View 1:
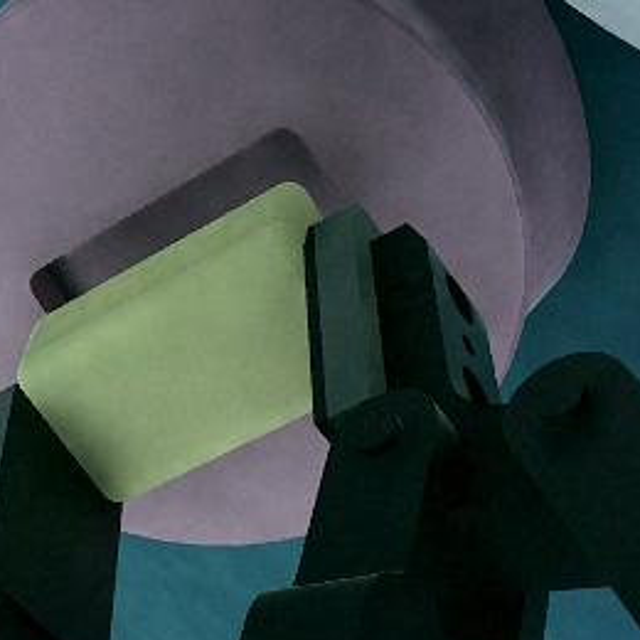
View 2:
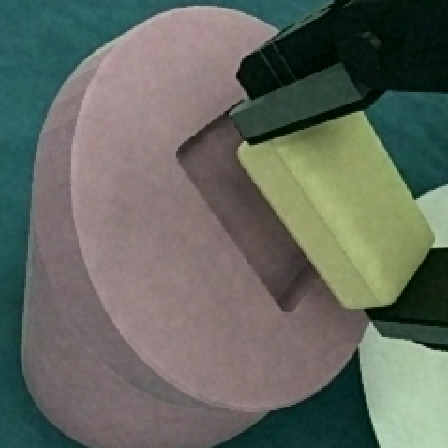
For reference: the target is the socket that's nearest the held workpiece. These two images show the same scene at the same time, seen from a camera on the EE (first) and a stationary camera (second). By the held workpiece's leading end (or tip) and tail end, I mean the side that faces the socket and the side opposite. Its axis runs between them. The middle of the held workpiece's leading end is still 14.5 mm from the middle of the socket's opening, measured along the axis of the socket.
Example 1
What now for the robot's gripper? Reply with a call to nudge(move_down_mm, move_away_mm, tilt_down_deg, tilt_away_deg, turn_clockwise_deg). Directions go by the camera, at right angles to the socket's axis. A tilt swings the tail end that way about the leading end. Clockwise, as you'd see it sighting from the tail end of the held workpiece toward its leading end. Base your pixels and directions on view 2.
nudge(-2.3, -1.1, 2, 4, 0)
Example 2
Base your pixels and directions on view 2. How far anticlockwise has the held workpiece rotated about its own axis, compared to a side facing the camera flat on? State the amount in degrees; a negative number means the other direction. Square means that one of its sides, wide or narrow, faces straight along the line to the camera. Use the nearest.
26
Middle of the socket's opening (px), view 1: (201, 280)
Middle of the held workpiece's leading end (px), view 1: (207, 317)
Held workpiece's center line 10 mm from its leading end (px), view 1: (199, 357)
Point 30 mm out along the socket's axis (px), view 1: (178, 381)
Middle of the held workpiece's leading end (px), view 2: (319, 206)
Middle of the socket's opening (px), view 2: (267, 207)
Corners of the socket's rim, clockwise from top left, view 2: (171, 153), (245, 91), (340, 248), (288, 320)
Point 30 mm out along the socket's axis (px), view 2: (369, 182)
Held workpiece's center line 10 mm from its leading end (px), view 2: (352, 197)
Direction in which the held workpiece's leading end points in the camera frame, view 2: [-0.73, 0.13, 0.67]
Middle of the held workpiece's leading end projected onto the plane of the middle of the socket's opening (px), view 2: (273, 216)
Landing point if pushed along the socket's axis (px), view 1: (217, 272)
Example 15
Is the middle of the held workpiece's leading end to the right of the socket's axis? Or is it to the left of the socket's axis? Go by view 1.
Right
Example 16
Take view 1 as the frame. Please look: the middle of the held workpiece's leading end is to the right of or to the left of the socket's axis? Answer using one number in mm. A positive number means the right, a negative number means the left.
1.9
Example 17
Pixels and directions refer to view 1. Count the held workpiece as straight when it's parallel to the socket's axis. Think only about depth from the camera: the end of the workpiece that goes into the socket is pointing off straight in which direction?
Toward the camera
